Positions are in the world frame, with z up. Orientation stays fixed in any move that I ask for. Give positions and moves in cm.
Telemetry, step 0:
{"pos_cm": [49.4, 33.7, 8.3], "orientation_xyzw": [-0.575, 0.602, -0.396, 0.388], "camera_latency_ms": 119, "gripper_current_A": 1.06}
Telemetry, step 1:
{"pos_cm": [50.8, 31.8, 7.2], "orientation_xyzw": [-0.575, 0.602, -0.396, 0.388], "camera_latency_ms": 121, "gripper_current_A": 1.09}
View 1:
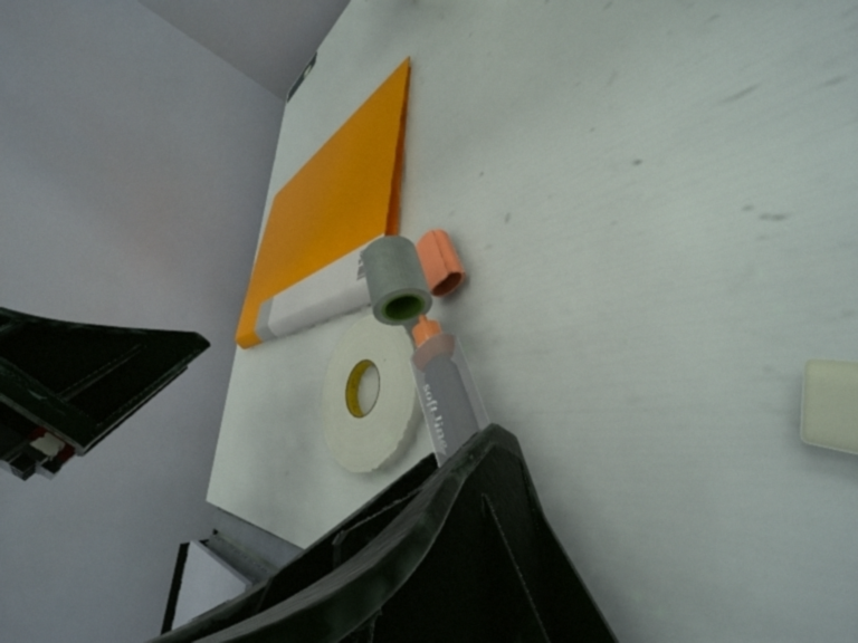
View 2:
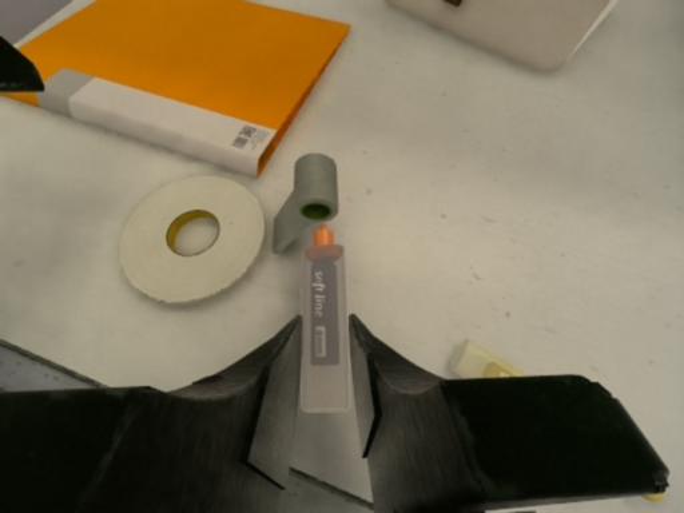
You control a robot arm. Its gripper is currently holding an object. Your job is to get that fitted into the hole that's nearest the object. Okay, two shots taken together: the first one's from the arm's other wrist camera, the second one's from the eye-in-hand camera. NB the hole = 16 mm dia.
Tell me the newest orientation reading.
[-0.575, 0.602, -0.396, 0.388]

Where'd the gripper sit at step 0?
[49.4, 33.7, 8.3]

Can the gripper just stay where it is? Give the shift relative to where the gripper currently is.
[0.0, 0.0, 0.0]
